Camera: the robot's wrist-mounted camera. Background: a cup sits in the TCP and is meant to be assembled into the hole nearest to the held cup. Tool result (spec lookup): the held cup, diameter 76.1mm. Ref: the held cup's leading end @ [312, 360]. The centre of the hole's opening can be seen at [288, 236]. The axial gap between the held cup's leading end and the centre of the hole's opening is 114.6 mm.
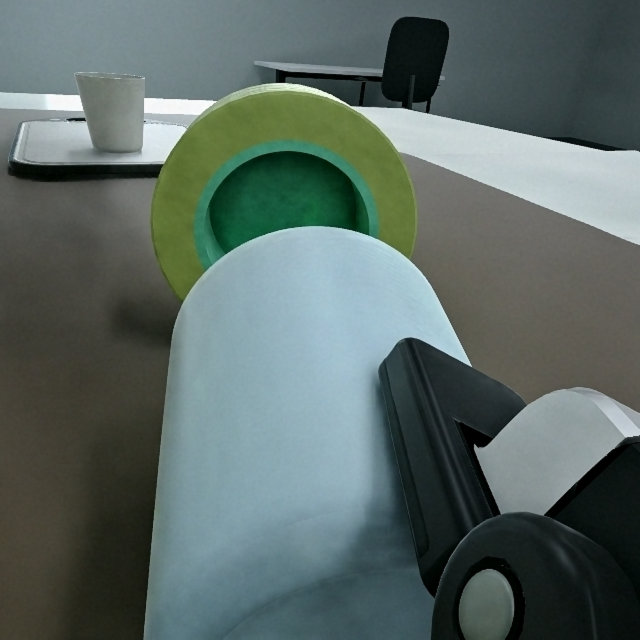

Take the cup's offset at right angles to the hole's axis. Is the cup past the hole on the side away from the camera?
No
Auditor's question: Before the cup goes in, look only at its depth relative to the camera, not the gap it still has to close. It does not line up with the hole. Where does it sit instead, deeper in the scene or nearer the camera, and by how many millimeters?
Nearer the camera, 5.9 mm
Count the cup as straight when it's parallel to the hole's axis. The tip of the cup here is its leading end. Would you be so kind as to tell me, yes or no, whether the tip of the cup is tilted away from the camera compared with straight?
Yes
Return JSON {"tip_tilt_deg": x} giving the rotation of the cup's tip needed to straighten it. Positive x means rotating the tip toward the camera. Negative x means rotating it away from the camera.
{"tip_tilt_deg": 5}
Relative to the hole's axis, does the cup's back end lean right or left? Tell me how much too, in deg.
0°
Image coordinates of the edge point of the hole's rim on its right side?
[369, 222]
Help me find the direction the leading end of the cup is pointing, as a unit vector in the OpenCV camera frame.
[-0.11, -0.43, 0.90]
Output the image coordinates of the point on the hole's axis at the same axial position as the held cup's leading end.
[314, 377]
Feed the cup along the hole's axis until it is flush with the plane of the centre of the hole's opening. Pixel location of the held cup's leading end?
[286, 225]
